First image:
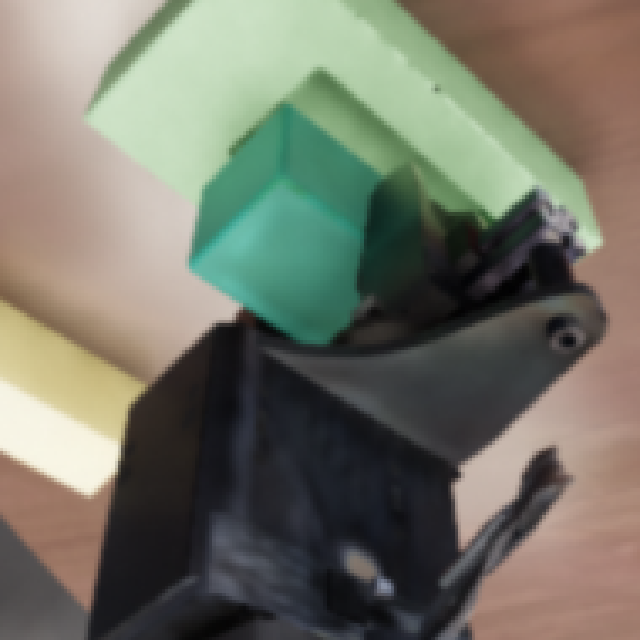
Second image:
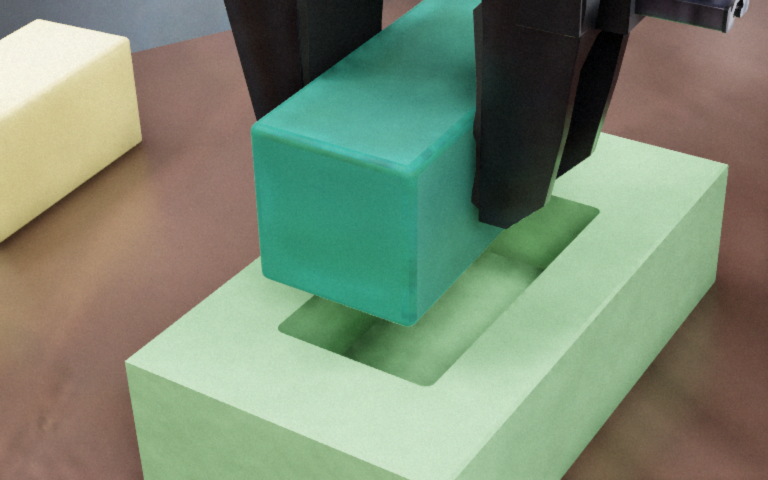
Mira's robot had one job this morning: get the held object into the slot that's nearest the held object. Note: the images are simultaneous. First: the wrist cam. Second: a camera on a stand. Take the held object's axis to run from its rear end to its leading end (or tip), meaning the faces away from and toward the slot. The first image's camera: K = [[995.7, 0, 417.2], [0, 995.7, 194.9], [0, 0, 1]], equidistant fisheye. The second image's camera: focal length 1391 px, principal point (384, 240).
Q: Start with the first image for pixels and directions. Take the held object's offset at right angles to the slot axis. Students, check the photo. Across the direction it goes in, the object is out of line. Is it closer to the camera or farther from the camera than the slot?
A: Farther

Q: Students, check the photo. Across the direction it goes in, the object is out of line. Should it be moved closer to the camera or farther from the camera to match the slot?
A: Closer

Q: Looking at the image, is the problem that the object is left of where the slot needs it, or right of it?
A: It's left of it.

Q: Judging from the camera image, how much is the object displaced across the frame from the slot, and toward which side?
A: 5 mm toward the left

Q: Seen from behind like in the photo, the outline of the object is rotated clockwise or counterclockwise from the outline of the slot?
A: counterclockwise
